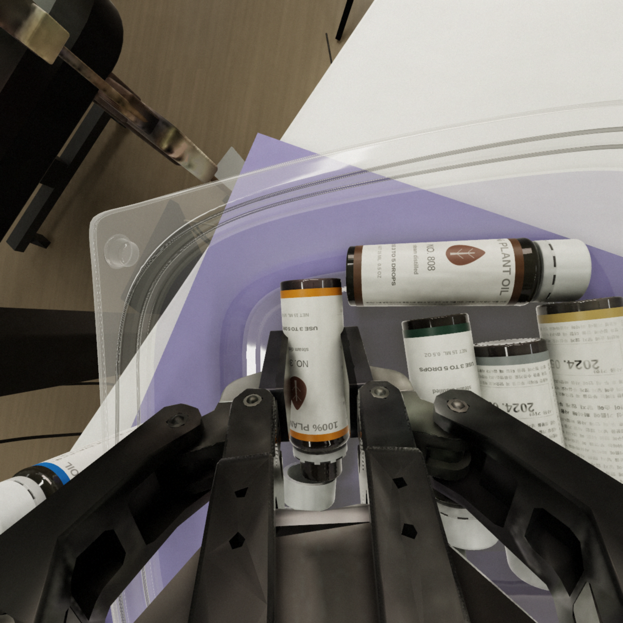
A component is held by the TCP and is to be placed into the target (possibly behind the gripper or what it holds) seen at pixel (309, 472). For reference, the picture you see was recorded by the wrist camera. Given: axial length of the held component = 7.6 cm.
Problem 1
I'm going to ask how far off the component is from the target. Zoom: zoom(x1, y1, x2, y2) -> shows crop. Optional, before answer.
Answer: zoom(230, 330, 430, 530)
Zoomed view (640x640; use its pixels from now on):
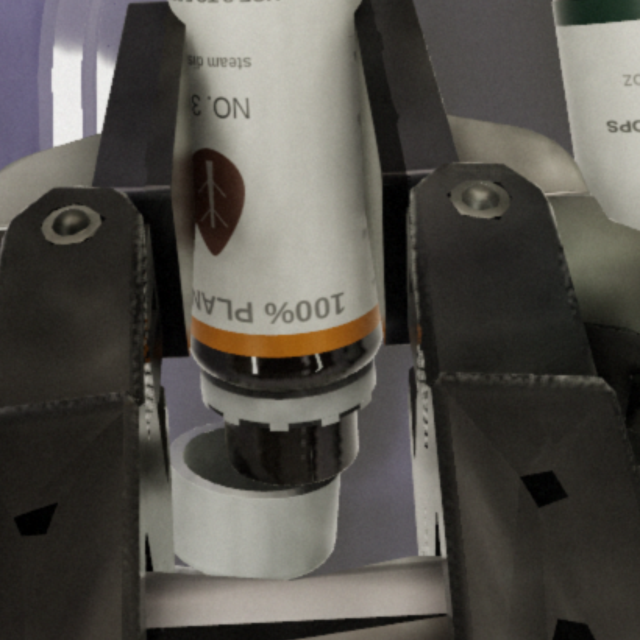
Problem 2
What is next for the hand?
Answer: Tilt the component's rear end 6.7° right and 4.3° away from the camera, pivoting on its leading end. Shift the component 4.7 mm left and 0.5 mm away from the camera. Then slide it straight in.
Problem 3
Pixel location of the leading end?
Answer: [292, 451]
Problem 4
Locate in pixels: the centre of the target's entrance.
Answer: [254, 456]
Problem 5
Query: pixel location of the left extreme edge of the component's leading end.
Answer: [226, 453]
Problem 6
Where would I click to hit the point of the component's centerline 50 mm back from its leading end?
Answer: [269, 51]
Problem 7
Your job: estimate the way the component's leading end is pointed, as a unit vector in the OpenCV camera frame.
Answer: [0.06, 1.00, 0.05]
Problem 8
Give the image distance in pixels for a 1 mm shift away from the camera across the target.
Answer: 3.6
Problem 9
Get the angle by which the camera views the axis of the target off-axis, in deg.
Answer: 66.1°
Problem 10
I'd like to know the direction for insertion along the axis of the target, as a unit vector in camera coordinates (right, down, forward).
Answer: [-0.06, 1.00, -0.02]
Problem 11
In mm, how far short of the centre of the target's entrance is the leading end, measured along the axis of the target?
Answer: 1.3 mm
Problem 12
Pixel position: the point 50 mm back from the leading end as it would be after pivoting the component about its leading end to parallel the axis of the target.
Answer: [317, 48]
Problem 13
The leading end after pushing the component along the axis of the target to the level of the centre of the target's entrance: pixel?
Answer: [291, 461]
